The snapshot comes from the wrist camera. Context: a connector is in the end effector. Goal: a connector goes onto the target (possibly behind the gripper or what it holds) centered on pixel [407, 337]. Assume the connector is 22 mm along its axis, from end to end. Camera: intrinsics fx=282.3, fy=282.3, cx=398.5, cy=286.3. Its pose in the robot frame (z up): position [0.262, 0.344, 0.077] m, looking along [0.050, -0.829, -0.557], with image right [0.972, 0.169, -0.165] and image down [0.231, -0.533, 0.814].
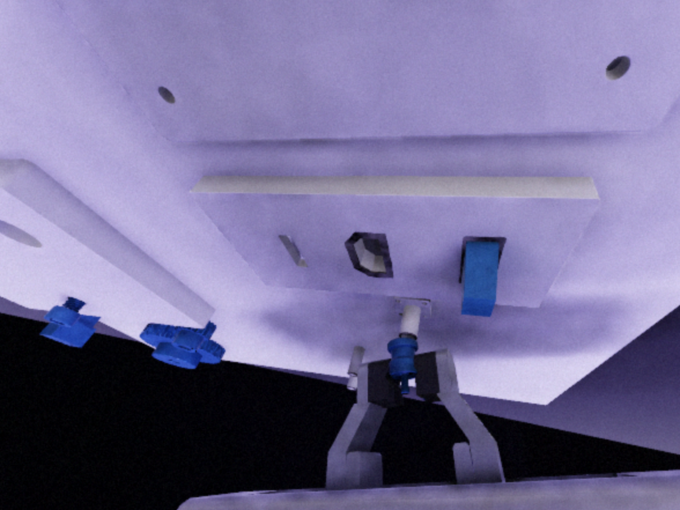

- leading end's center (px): (402, 343)
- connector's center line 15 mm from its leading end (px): (404, 376)
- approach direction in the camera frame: [0.16, -0.81, 0.56]
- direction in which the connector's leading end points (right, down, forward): [-0.05, -0.83, 0.55]
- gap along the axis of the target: 2.9 mm
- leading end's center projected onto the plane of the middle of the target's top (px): (403, 337)
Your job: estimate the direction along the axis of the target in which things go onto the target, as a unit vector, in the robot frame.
[0.00, 0.00, -1.00]
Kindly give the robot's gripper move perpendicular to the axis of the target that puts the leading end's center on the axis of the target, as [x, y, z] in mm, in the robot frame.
[1.8, 1.0, 0.0]
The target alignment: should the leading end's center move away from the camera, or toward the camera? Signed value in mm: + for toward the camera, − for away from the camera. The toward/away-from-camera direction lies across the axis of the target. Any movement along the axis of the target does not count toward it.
0.8
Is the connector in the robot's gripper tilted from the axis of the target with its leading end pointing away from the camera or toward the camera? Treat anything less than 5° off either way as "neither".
neither
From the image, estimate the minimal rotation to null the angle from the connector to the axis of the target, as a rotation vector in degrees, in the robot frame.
[1, -12, 0]
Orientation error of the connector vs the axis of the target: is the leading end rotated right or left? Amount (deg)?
left, 12°
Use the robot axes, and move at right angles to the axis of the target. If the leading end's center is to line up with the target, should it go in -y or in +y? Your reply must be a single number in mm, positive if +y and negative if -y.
1.0
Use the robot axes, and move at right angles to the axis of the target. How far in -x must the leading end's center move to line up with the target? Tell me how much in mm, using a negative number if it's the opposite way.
-1.8
